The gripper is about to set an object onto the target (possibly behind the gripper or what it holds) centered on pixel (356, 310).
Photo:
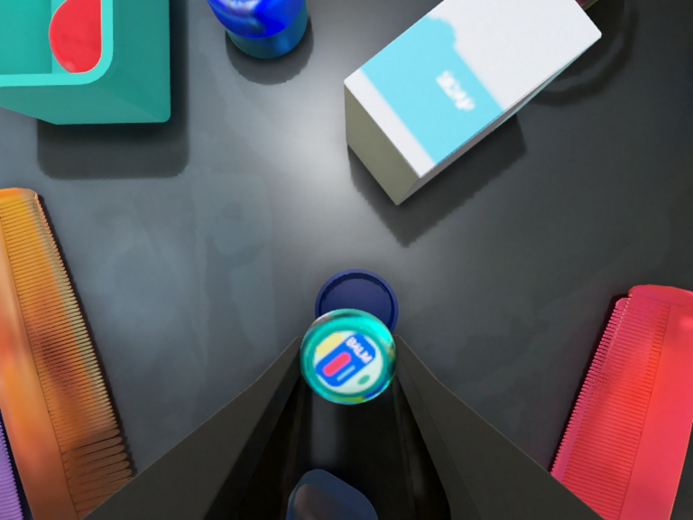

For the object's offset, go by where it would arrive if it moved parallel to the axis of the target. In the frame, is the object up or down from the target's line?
It's down from the line in the frame.
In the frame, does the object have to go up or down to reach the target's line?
It has to go up in the frame.
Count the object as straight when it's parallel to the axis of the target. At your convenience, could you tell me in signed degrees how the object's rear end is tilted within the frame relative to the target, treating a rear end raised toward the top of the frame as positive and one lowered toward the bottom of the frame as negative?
-11°
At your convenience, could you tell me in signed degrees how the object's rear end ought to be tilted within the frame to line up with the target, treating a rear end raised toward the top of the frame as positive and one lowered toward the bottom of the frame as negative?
+11°
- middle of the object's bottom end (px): (348, 353)
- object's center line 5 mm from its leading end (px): (348, 360)
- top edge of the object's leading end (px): (348, 308)
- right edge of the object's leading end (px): (395, 353)
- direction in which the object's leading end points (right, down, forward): [0.02, -0.19, 0.98]
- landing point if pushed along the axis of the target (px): (348, 347)
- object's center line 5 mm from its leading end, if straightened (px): (348, 358)
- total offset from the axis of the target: 15.5 mm
